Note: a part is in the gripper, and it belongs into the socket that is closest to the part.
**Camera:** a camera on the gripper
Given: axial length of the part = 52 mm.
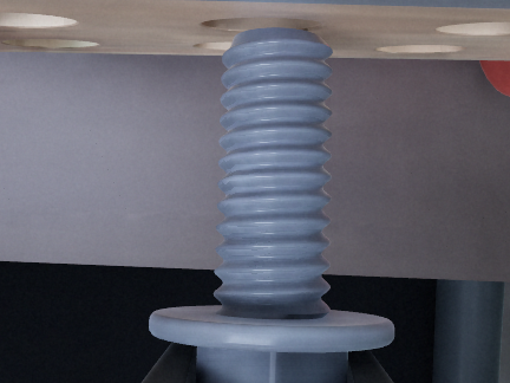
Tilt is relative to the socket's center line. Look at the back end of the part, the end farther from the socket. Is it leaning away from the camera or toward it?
Toward it

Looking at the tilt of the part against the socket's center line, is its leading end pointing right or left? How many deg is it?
Right, 0.9 deg

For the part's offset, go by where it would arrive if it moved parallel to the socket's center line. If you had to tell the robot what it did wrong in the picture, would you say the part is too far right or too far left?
I'd say it's too far right.

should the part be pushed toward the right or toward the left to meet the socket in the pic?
toward the left

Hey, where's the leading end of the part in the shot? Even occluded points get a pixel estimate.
[280, 39]

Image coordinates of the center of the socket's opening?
[261, 24]

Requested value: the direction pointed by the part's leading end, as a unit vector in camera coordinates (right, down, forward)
[0.03, -0.99, 0.15]

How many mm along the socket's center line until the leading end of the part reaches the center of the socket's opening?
2 mm

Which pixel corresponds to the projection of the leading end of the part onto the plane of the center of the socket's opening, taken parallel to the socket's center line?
[280, 24]
